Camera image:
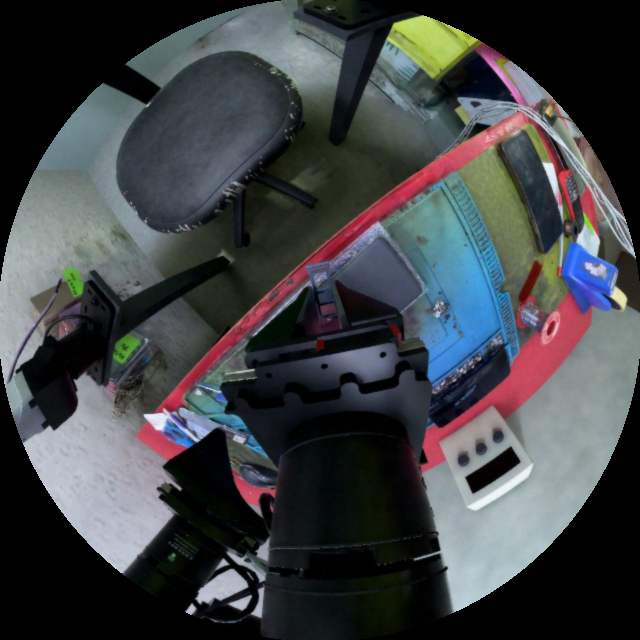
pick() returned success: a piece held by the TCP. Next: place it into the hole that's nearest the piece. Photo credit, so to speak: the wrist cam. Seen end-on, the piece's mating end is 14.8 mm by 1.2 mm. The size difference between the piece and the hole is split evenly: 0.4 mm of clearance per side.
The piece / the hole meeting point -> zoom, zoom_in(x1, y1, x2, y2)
zoom_in(260, 240, 360, 340)
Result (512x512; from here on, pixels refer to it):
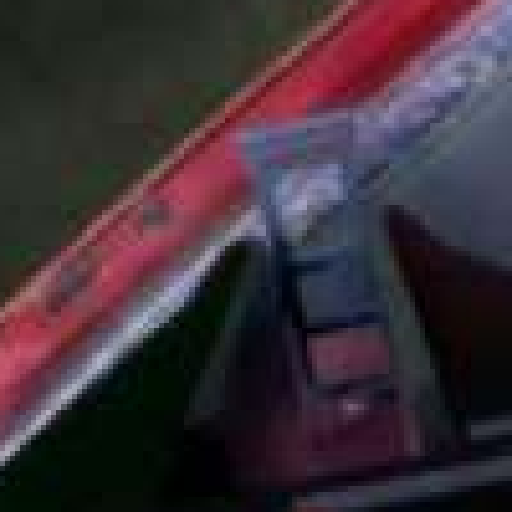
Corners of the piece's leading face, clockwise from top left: [311, 398], [402, 378], [403, 382], [311, 401]

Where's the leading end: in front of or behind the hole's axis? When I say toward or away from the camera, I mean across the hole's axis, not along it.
Behind
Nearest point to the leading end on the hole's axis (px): [393, 389]
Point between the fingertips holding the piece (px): [336, 304]
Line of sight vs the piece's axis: 64°
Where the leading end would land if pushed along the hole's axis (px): [358, 394]
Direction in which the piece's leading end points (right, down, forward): [0.23, 0.87, 0.45]
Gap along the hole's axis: 0.8 mm
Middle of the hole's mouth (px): [395, 394]
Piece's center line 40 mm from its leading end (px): [295, 136]

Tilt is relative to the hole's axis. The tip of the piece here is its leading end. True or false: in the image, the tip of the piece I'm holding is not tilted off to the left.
False
